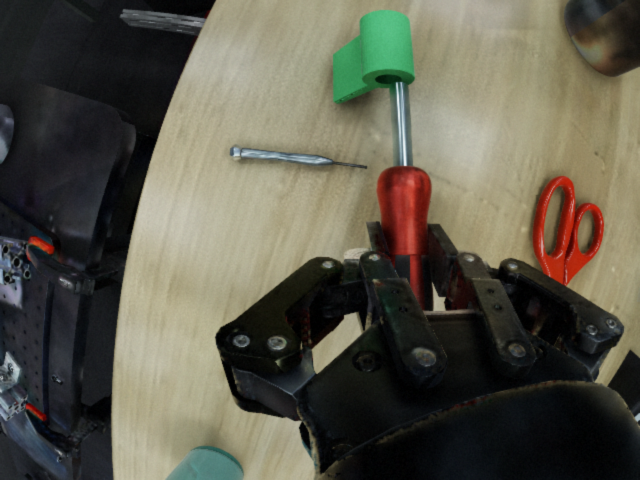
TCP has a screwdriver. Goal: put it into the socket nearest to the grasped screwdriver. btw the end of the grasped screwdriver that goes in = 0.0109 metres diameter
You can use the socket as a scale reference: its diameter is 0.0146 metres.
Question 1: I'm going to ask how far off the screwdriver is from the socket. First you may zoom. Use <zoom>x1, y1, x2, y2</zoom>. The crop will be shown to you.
<zoom>360, 60, 470, 170</zoom>
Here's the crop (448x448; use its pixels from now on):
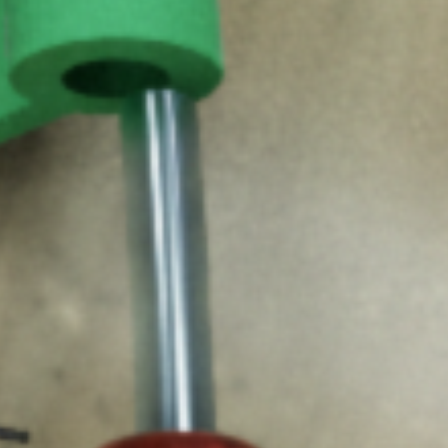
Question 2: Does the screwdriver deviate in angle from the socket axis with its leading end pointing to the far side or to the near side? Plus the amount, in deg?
7 degrees to the far side
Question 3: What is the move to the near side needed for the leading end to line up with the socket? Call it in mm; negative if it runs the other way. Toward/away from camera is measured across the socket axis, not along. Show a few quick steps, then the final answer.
Leading end at [157, 105], socket at [115, 79]
Gap along the axis ≈ 1.6 mm
Pushed straight in, it lands at [157, 95]
Its miss has a component of 16.7 px to the far side
Scale that way ≈ 2.66 px/mm
Offset = 16.7 / 2.66 = 6.3 mm
=> 6.3
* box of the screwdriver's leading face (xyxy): [118, 87, 196, 123]
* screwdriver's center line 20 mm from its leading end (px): [167, 237]
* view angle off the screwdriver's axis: 62 degrees
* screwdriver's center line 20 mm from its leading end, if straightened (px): [164, 243]
